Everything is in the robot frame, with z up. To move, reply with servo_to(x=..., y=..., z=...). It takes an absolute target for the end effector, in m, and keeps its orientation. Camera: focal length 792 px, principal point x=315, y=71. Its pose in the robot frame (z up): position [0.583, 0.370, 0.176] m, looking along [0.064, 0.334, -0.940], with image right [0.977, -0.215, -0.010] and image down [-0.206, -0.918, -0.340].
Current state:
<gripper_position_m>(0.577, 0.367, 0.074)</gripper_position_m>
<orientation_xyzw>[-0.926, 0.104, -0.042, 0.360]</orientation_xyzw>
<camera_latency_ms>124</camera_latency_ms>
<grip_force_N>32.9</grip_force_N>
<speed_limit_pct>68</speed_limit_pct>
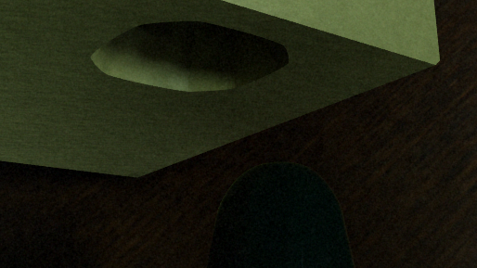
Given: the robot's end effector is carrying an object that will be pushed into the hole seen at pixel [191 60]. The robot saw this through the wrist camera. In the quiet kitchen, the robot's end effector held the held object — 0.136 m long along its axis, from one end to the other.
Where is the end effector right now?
(0.577, 0.367, 0.074)
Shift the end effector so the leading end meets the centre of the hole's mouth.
servo_to(x=0.570, y=0.378, z=0.086)
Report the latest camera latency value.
124 ms
